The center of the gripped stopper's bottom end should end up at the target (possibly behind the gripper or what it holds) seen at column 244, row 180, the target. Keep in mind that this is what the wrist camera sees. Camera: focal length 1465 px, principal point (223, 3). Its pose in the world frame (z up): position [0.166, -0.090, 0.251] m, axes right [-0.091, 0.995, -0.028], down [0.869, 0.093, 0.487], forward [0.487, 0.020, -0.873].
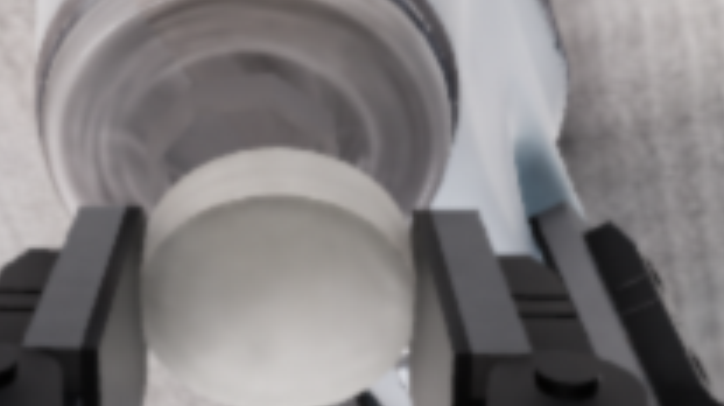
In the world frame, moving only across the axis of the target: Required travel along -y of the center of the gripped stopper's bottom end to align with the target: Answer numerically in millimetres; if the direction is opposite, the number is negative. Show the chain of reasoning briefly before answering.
Move right ≈ -4.0 mm, along [-0.09, 1.00, 0.00]
Move farther from the camera ≈ 2.4 mm, along [1.00, 0.09, 0.00]
y: -4.0 × 1.0 + 2.4 × 0.09 = -3.8 mm
=> +3.8
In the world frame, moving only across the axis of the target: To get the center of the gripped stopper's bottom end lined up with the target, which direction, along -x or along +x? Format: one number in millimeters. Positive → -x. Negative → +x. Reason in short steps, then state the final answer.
Move right ≈ -4.0 mm, along [-0.09, 1.00, 0.00]
Move farther from the camera ≈ 2.4 mm, along [1.00, 0.09, 0.00]
x: -4.0 × -0.09 + 2.4 × 1.0 = 2.8 mm
=> -2.8
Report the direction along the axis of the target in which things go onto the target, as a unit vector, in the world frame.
[0.00, 0.00, -1.00]
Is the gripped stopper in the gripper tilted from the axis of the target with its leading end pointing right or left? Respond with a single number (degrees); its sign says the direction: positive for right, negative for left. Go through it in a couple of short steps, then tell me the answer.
Leading end at (277, 261)
10 mm back along its center line: (277, 321)
If it were straight, that would be at (277, 322)
The difference has a component of 0.5 px left
At about 9.53 px/mm, that's 0.5 / 9.53 = 0.1 mm
Its rear end leans asin(0.1 / 10) = 1° that way, so its leading end points right
=> +1
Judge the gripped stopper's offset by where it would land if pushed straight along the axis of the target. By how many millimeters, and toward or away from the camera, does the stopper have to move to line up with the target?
2.4 mm away from the camera.
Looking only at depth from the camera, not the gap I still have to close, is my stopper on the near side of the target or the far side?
It's on the near side.
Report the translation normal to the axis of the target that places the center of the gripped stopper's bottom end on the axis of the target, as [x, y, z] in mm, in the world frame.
[2.8, -3.7, 0.0]
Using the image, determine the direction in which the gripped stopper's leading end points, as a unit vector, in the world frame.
[0.01, 0.01, -1.00]
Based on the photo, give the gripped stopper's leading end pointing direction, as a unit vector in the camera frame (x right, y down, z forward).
[0.03, -0.48, 0.88]
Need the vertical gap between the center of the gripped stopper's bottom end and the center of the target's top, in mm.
18.4 mm
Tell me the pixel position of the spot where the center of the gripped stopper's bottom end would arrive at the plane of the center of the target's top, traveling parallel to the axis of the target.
(276, 164)
